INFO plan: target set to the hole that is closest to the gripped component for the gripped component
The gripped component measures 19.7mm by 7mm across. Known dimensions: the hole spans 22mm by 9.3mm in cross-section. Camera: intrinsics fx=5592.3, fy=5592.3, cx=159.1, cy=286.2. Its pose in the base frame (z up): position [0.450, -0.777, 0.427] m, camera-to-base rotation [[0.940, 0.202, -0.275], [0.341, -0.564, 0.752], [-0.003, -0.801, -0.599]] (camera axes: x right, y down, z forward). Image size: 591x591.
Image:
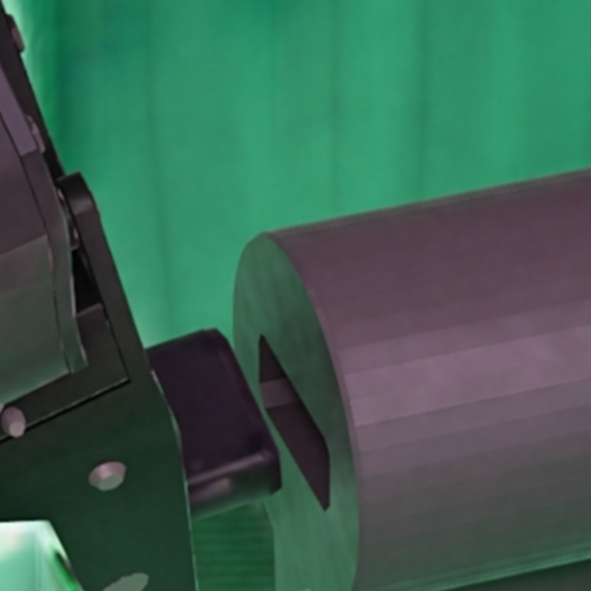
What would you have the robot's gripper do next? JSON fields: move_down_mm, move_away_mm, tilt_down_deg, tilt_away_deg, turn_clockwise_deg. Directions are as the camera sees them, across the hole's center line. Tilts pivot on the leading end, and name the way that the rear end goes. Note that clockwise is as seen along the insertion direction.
{"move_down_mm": 2.5, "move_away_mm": -3.8, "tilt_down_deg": -6, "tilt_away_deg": -5, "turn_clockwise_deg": -13}
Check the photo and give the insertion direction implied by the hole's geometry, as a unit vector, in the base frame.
[0.79, 0.62, 0.00]
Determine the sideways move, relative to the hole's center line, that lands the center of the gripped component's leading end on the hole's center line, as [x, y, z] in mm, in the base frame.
[2.8, -3.5, 0.5]
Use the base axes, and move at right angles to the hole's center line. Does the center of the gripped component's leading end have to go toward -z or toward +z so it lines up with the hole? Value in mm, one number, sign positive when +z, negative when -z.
1
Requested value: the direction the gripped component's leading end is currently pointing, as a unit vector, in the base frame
[0.78, 0.62, 0.14]
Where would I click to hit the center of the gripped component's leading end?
(256, 406)
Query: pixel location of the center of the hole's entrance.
(293, 423)
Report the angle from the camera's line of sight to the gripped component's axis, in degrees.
80
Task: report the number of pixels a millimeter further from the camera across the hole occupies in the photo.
2.6
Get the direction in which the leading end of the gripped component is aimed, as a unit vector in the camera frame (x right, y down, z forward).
[0.94, -0.30, 0.17]
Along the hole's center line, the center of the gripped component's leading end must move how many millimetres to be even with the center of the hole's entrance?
3 mm
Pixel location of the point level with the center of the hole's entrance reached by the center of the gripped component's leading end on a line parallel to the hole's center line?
(279, 401)
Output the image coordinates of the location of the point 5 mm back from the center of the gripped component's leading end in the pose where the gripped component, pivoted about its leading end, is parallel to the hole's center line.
(209, 415)
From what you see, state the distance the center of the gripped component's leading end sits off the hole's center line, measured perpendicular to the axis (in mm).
5
